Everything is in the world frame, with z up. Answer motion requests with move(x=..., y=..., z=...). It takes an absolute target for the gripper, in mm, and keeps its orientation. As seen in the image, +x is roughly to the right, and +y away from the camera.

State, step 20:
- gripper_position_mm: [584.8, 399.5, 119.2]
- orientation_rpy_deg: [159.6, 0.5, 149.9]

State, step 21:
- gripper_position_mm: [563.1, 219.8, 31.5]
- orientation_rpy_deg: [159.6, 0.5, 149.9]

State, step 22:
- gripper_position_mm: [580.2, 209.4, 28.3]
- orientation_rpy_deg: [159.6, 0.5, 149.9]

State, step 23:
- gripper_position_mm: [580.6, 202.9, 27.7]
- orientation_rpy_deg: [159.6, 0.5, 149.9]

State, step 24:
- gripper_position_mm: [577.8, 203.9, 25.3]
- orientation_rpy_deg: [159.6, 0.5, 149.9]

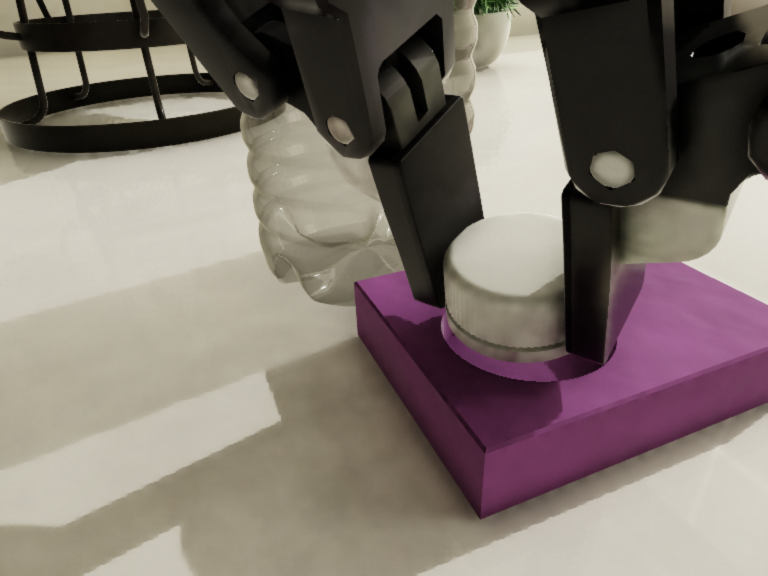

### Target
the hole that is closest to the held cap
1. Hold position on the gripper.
move(x=577.8, y=203.9, z=25.3)
